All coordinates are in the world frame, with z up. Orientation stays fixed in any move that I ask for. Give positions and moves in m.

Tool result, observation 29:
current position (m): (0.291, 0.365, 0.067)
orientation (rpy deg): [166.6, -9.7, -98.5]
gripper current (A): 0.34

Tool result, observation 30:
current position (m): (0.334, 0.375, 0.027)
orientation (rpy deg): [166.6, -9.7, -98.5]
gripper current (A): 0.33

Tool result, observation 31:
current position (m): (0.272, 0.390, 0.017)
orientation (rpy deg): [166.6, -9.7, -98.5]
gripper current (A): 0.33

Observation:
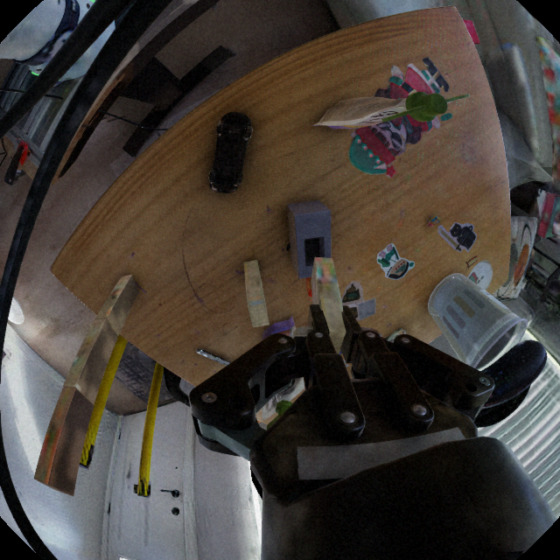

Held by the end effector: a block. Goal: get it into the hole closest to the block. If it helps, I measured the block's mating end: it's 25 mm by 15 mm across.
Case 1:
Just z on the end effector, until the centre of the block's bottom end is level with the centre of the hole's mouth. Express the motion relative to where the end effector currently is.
(0.000, 0.000, -0.031)
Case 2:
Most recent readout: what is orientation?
[166.6, -9.7, -98.5]
